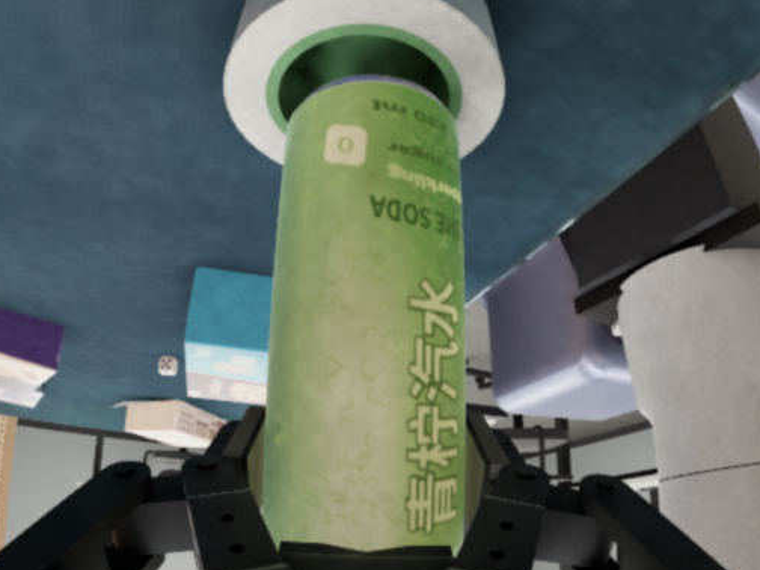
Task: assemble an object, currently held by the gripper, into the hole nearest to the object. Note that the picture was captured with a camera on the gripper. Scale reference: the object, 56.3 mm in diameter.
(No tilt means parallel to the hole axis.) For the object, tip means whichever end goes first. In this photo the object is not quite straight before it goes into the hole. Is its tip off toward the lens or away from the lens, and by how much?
Toward the lens, 9°
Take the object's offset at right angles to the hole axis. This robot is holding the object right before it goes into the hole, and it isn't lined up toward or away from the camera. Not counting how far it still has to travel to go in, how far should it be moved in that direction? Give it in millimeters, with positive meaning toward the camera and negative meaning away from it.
+3.5 mm
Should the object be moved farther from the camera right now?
No
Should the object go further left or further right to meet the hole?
left
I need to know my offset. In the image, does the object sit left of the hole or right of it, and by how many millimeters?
Right of it, 3.2 mm
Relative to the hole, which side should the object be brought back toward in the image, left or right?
Left
